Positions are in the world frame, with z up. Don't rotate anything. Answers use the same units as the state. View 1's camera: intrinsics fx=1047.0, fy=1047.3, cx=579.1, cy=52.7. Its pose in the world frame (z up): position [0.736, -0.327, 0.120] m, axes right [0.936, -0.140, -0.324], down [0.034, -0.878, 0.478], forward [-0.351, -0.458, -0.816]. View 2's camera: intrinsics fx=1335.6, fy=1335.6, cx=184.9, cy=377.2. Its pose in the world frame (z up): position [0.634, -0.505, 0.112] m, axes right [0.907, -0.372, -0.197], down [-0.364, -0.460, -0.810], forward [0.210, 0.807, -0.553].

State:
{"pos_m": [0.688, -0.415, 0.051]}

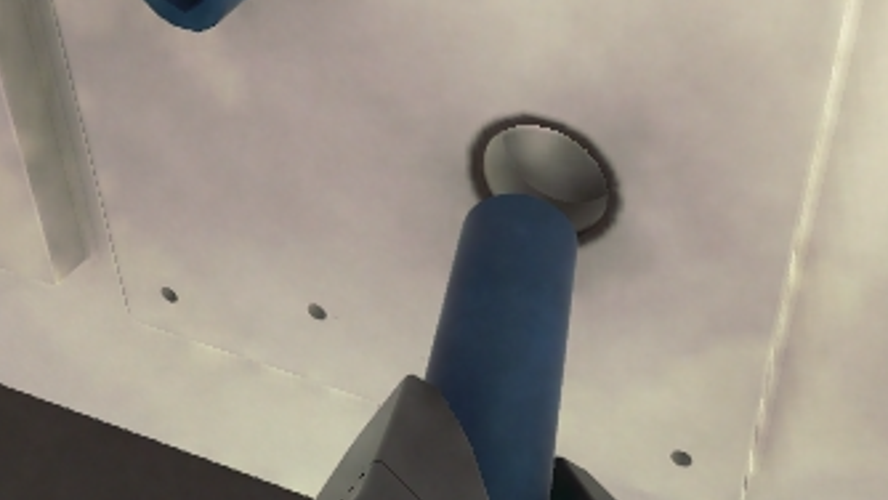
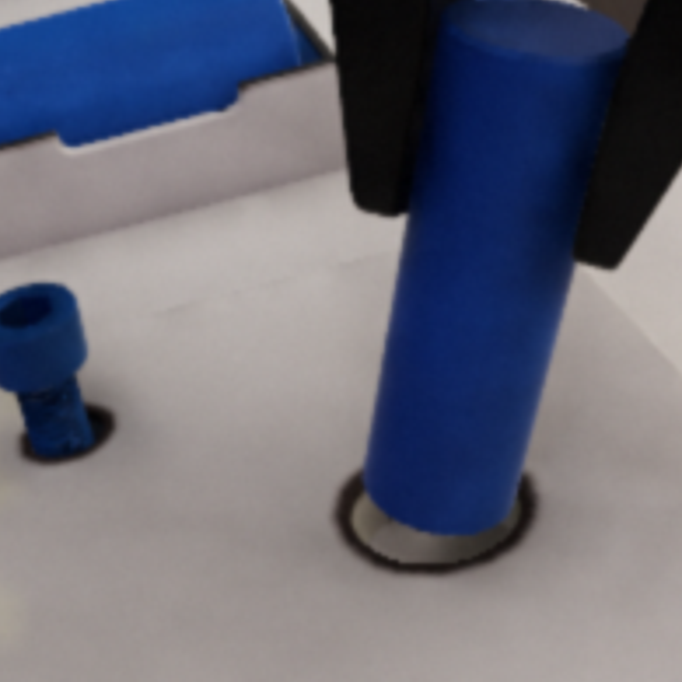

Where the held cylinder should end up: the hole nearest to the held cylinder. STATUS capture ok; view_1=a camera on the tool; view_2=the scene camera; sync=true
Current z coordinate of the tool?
0.051 m
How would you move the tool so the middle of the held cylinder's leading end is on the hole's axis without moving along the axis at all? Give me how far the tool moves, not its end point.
[0.002, 0.004, 0.000]
